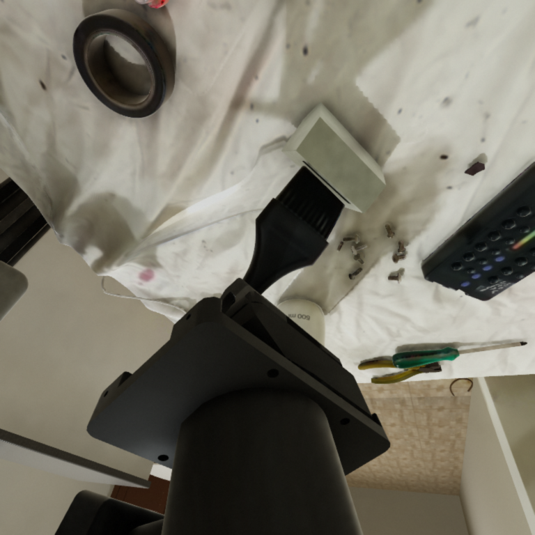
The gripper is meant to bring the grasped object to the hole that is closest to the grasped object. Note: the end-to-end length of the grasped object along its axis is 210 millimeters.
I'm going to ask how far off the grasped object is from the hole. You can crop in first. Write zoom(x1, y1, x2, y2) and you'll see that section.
zoom(190, 120, 400, 330)
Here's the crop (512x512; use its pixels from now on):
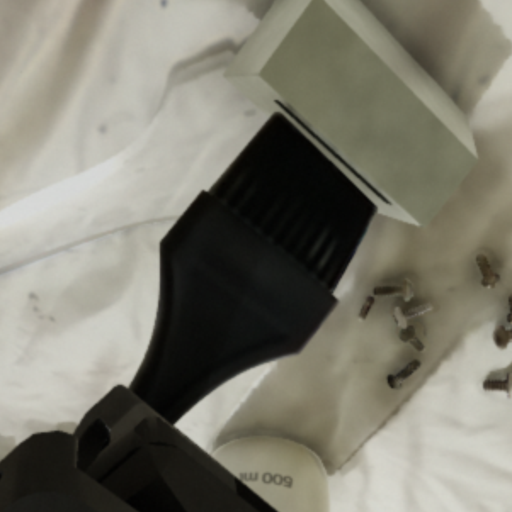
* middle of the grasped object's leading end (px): (330, 161)
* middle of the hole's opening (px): (335, 154)
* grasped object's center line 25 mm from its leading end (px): (276, 235)
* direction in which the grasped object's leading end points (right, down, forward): [0.59, -0.81, 0.00]
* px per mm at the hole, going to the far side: 0.8
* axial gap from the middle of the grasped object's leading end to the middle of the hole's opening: 2 mm
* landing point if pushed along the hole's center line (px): (335, 155)

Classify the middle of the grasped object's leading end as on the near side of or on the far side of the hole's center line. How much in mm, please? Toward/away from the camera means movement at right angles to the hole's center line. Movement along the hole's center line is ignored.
0 mm

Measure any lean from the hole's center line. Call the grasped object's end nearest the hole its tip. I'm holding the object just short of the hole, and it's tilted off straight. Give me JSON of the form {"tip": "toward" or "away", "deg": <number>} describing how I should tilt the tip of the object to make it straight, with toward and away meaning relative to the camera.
{"tip": "toward", "deg": 7}

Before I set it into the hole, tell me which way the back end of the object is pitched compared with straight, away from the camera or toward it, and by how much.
Toward the camera by 7°
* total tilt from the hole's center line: 7°
